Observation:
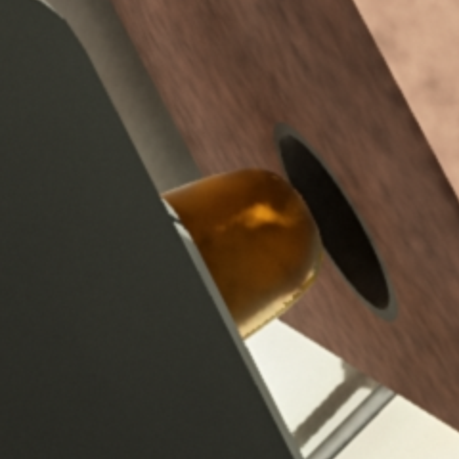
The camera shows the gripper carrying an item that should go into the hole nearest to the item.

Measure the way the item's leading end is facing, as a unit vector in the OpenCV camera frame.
[0.88, -0.44, 0.14]
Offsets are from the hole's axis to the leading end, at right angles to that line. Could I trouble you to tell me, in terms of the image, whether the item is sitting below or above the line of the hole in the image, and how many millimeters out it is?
Above, 2.8 mm
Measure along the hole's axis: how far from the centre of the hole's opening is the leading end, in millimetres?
0.8 mm
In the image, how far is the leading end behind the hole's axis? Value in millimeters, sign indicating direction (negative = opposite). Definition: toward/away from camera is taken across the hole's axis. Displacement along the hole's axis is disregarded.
7.6
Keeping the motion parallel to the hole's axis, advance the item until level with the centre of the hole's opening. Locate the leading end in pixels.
(310, 208)
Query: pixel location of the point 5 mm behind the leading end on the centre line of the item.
(274, 228)
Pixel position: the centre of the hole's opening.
(331, 220)
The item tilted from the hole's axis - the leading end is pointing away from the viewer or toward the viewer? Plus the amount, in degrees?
1 degree toward
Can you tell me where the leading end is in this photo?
(305, 211)
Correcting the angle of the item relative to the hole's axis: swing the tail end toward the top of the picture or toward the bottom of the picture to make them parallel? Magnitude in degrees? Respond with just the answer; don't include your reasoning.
1 degree down
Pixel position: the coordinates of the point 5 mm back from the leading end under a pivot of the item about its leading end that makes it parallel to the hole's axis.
(274, 229)
